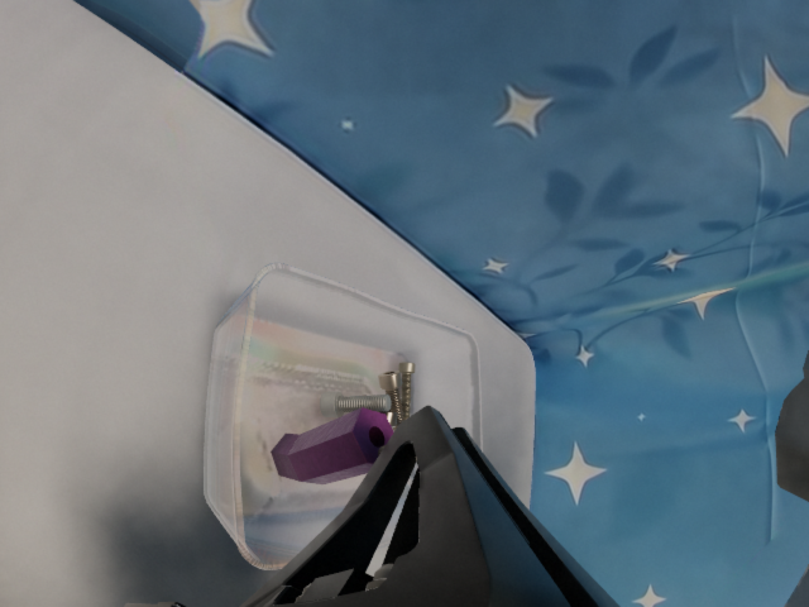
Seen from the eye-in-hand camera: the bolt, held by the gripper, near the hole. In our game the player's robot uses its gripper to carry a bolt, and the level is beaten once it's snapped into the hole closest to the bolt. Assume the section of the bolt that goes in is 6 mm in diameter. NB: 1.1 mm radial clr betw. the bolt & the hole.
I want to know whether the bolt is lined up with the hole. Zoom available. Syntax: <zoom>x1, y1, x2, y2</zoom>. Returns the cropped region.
<zoom>310, 400, 440, 530</zoom>
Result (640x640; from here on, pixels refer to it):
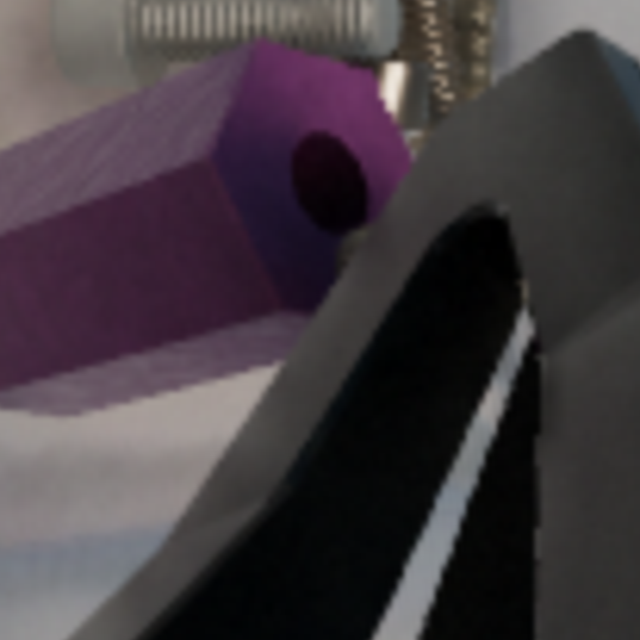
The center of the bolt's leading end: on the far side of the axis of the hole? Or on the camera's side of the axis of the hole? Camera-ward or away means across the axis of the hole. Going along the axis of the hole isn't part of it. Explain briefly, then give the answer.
Leading end at (362, 269), hole at (330, 184)
Gap along the axis ≈ 2.6 mm
Pushed straight in, it lands at (337, 278)
Its miss has a component of 27.0 px towards the camera
Scale that way ≈ 8.92 px/mm
Offset = 27.0 / 8.92 = 3.0 mm
So: Camera's side
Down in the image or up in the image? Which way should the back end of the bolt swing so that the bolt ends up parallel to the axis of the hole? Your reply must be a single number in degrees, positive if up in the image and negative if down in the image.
2
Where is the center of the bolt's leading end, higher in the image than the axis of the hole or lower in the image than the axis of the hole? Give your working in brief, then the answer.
Leading end at (362, 269), hole at (330, 184)
Gap along the axis ≈ 2.6 mm
Pushed straight in, it lands at (337, 278)
Its miss has a component of 91.1 px down in the image
Scale that way ≈ 13.44 px/mm
Offset = 91.1 / 13.44 = 6.8 mm
So: Lower
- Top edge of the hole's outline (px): (312, 132)
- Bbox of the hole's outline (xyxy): [290, 131, 369, 237]
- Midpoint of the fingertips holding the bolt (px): (615, 140)
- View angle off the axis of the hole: 50°
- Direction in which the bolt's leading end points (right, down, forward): [-0.65, 0.46, 0.61]
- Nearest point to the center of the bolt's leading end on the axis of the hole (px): (356, 174)
